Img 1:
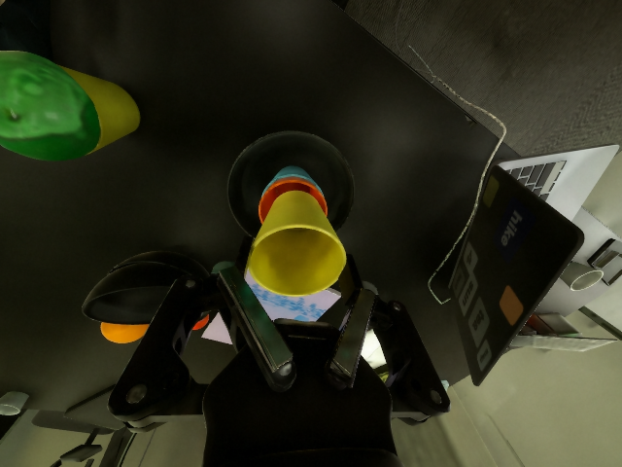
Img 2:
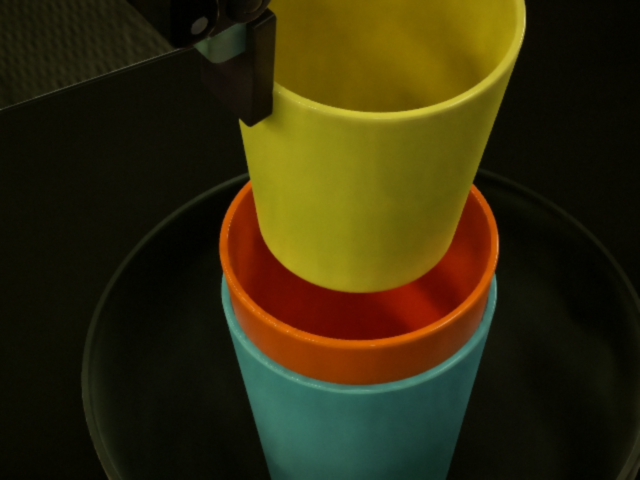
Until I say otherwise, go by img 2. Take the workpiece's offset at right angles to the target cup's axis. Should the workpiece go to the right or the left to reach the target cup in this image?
The right
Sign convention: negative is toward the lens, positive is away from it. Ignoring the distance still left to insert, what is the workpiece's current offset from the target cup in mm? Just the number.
4
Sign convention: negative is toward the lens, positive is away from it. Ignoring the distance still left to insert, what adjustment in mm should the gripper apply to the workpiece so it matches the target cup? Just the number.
-4
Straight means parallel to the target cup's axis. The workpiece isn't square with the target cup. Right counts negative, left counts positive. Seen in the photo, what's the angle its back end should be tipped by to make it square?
2.7°
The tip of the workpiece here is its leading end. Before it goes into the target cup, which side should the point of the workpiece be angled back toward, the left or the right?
It should be angled back toward the right.
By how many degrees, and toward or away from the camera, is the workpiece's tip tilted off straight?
2.3 degrees, away from the camera.
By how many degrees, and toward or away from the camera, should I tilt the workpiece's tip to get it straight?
2.3 degrees, toward the camera.
